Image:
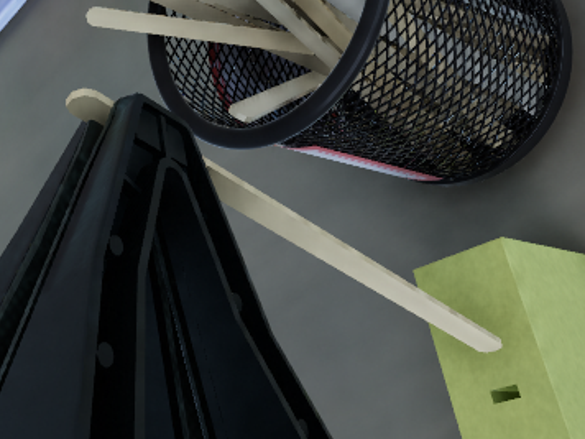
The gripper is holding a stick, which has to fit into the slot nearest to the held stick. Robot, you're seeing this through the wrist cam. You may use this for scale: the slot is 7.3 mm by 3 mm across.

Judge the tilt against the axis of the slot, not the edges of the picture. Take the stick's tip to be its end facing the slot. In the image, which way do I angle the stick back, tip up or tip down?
Tip up
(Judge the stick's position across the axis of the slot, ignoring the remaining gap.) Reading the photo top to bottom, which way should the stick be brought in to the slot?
Toward the bottom
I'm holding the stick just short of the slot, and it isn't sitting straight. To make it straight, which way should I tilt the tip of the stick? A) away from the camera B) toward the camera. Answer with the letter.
B
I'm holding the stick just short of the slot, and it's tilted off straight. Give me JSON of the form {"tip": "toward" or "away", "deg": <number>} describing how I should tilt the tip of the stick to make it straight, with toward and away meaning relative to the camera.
{"tip": "toward", "deg": 5}
